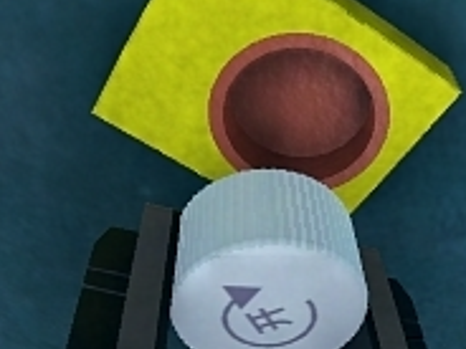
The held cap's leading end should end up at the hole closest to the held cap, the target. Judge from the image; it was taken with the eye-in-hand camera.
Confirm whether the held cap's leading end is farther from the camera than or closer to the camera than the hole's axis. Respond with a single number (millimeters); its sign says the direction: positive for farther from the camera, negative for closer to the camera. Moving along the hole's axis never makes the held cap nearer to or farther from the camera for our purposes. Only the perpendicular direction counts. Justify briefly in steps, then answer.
Leading end at x=264, y=240, hole at x=298, y=119
Gap along the axis ≈ 29.3 mm
Pushed straight in, it lands at x=276, y=154
Its miss has a component of 37.2 px farther from the camera
Scale that way ≈ 3.97 px/mm
Offset = 37.2 / 3.97 = 9.4 mm
Answer: 9.4
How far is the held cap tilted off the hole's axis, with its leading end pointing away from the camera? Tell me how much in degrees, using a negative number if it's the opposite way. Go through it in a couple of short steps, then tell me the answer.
Leading end at x=264, y=240
10 mm back along its center line: x=267, y=280
If it were straight, that would be at x=259, y=278
The difference has a component of 0.6 px farther from the camera
At about 4.24 px/mm, that's 0.6 / 4.24 = 0.1 mm
Its back end leans asin(0.1 / 10) = 1° that way, so its leading end points closer to the camera
Answer: -1
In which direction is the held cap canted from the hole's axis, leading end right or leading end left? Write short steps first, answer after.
Leading end at x=264, y=240
10 mm back along its center line: x=267, y=280
If it were straight, that would be at x=259, y=278
The difference has a component of 7.9 px right
At about 6.03 px/mm, that's 7.9 / 6.03 = 1.3 mm
Its back end leans asin(1.3 / 10) = 7° that way, so its leading end points left
Answer: left
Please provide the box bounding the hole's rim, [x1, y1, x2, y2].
[222, 47, 375, 182]
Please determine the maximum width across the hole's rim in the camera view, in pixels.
153 px
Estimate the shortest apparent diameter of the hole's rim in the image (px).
134 px
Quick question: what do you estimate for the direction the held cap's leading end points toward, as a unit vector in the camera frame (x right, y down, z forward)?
[-0.06, -0.57, 0.82]
